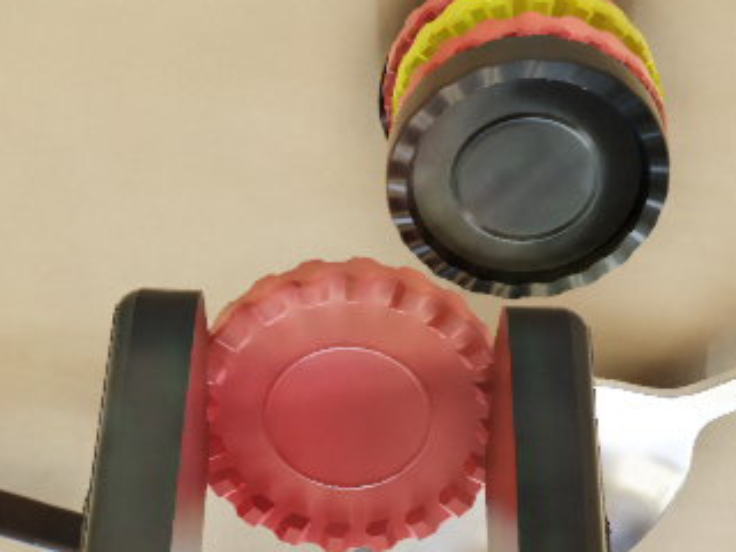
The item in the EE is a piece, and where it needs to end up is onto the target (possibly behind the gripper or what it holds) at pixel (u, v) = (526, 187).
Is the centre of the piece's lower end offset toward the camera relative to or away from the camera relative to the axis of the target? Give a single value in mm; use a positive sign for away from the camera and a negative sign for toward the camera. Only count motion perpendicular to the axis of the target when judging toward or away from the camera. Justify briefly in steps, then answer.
Leading end at [348, 397], target at [526, 187]
Gap along the axis ≈ 26.2 mm
Pushed straight on, it lands at [358, 249]
Its miss has a component of 57.2 px away from the camera
Scale that way ≈ 7.33 px/mm
Offset = 57.2 / 7.33 = 7.8 mm
Answer: 7.8
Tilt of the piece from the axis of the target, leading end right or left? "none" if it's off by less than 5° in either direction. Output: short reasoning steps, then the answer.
Leading end at [348, 397]
10 mm back along its center line: [347, 453]
If it were straight, that would be at [343, 466]
The difference has a component of 4.2 px right
At about 10.58 px/mm, that's 4.2 / 10.58 = 0.4 mm
Its back end leans asin(0.4 / 10) = 2° that way, so its leading end points left
Answer: none
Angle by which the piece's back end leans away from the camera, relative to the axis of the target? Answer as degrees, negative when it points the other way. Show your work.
If it were straight, the piece would be seen about 41° from end-on
It's seen about 32° from end-on
Its back end leans 41 - 32 = 9° toward the camera, so its leading end points away from the camera
Answer: -9
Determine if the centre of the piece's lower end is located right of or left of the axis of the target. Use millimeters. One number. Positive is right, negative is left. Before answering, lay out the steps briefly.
Leading end at [348, 397], target at [526, 187]
Gap along the axis ≈ 26.2 mm
Pushed straight on, it lands at [358, 249]
Its miss has a component of 169.9 px left
Scale that way ≈ 8.78 px/mm
Offset = 169.9 / 8.78 = 19.4 mm
Answer: -19.4
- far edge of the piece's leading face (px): [357, 525]
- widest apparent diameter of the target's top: 288 px
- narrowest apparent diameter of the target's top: 241 px
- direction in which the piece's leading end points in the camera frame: [0.03, -0.46, 0.89]
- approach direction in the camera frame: [0.06, -0.60, 0.80]
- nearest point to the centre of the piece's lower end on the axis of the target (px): [544, 332]
